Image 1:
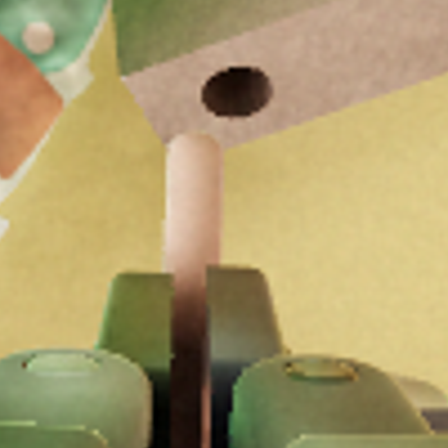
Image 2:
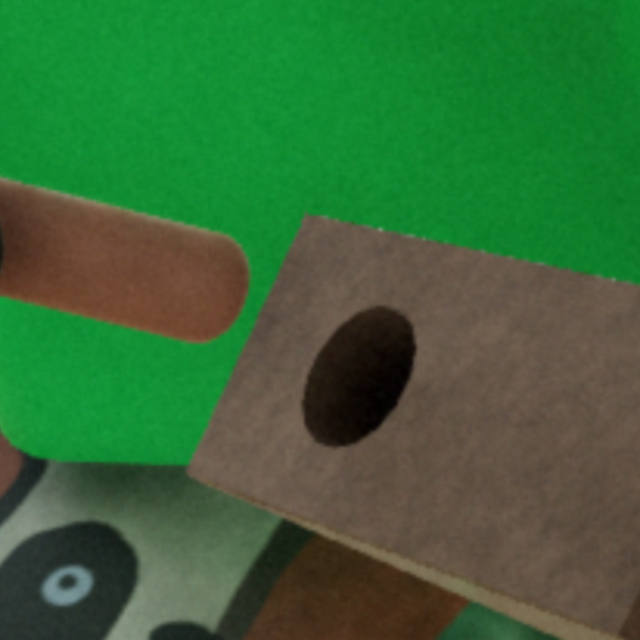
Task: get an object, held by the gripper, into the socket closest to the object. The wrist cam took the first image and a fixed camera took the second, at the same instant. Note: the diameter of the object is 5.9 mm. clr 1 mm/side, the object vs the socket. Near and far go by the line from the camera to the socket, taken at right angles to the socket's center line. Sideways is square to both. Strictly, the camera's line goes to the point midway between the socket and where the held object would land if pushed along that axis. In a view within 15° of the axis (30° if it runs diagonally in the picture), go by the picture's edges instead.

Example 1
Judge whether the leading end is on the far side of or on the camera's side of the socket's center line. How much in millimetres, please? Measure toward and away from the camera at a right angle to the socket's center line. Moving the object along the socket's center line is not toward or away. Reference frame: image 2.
Far side, 5.0 mm
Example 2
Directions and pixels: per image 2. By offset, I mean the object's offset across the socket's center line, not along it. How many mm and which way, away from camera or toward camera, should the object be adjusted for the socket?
5.0 mm toward the camera.
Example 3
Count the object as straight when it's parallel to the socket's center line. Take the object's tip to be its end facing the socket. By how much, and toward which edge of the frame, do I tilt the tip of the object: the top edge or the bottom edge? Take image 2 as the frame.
10° toward the bottom edge
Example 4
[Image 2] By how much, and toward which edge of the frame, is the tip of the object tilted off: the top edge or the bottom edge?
10° toward the top edge
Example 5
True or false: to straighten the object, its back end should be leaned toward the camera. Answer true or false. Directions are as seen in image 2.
true
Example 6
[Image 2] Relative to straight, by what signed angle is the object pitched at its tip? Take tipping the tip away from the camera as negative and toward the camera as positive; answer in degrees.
+11°
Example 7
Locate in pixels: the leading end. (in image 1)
[196, 138]
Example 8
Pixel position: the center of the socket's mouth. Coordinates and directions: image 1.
[237, 93]
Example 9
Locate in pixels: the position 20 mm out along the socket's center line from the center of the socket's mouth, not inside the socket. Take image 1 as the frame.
[262, 234]
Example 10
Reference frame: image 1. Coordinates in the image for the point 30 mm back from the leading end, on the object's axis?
[187, 407]
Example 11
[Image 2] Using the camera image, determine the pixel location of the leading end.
[235, 295]
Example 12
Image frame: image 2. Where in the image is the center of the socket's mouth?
[357, 376]
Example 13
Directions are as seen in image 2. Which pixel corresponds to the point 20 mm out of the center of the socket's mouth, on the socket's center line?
[72, 241]
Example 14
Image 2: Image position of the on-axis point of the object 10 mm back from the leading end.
[66, 253]
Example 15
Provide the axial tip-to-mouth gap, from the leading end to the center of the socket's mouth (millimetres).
6.0 mm
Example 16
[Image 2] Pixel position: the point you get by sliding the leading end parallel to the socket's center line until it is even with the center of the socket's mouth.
[315, 334]
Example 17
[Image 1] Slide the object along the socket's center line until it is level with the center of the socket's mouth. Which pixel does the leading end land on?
[191, 98]
